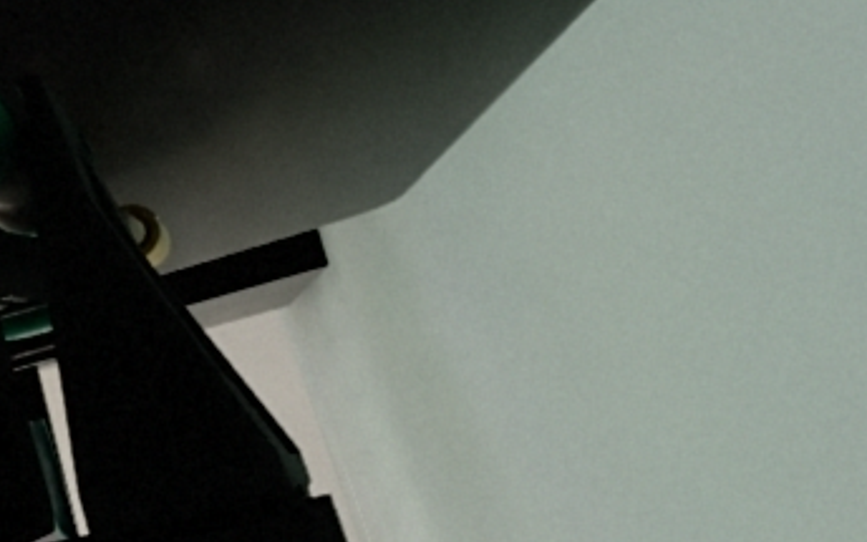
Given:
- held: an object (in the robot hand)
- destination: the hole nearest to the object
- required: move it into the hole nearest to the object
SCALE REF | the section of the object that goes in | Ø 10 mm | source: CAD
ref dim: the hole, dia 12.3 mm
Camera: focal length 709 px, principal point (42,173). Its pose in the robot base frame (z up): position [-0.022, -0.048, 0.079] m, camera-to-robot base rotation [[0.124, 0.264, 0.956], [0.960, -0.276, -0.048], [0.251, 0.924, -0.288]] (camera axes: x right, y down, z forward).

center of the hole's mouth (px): (131,232)
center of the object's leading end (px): (131,232)
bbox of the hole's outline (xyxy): [114, 215, 148, 248]
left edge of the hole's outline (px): (114,232)
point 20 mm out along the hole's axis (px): (121,224)
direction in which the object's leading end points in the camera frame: [0.32, 0.20, 0.93]
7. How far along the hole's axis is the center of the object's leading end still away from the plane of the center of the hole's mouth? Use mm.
Can't tell exactly when looking along the axis: probably 4 to 31 mm. A look from the side would help.
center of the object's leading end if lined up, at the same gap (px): (128,229)
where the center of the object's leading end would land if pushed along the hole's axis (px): (134,235)
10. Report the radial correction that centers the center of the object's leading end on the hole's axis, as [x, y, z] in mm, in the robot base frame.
[0.1, -0.8, -1.4]
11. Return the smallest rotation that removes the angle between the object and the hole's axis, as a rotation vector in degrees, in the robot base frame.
[0, 0, -2]
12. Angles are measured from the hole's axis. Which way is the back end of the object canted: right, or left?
It's canted left.
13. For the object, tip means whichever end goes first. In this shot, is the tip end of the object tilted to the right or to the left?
It's tilted to the right.
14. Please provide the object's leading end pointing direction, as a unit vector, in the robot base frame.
[0.98, 0.21, 0.00]
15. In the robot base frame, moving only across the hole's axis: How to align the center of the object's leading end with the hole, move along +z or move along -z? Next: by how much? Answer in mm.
-z, 1 mm
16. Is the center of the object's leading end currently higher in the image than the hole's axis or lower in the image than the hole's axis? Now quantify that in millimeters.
lower, 1 mm
